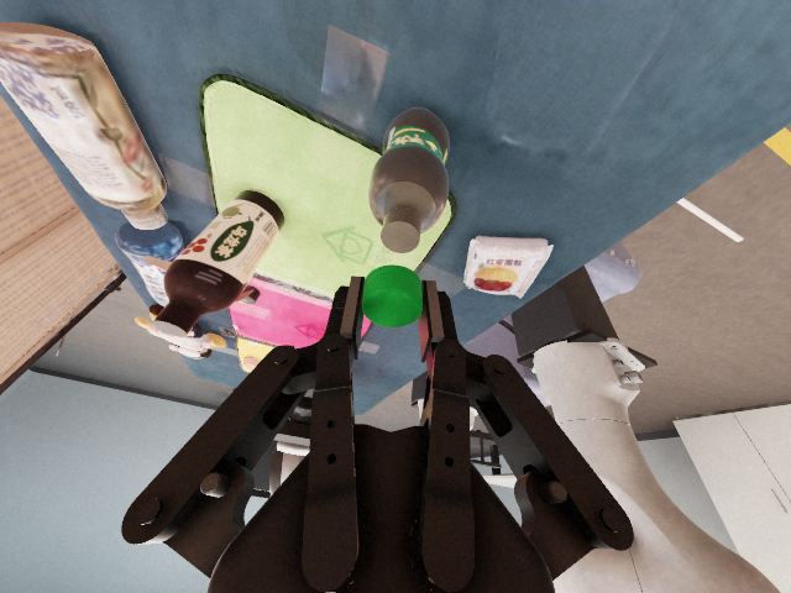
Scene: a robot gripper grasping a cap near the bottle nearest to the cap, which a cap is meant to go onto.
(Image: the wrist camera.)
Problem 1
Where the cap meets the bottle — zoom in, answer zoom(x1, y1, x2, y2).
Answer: zoom(290, 170, 470, 350)
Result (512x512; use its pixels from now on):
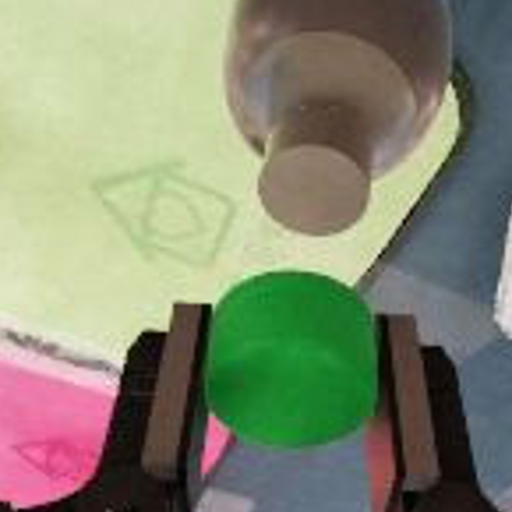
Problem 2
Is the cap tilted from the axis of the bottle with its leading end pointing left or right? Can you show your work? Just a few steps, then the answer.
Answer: Leading end at [293, 329]
10 mm back along its center line: [291, 369]
If it were straight, that would be at [285, 371]
The difference has a component of 5.7 px right
At about 5.62 px/mm, that's 5.7 / 5.62 = 1.0 mm
Its rear end leans asin(1.0 / 10) = 6° that way, so its leading end points left
So: Left
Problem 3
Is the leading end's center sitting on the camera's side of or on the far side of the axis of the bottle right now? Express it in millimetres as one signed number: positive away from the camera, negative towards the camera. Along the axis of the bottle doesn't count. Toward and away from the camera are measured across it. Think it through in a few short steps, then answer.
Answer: Leading end at [293, 329], bottle at [313, 194]
Gap along the axis ≈ 43.3 mm
Pushed straight on, it lands at [318, 183]
Its miss has a component of 11.0 px towards the camera
Scale that way ≈ 3.57 px/mm
Offset = 11.0 / 3.57 = 3.1 mm
So: -3.1
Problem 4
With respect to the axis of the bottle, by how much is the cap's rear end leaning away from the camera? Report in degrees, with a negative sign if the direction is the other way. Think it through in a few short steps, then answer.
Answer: If it were straight, the cap would be seen about 50° from end-on
It's seen about 46° from end-on
Its rear end leans 50 - 46 = 4° towards the camera, so its leading end points away from the camera
So: -4
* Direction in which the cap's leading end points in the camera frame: [0.01, -0.74, 0.67]
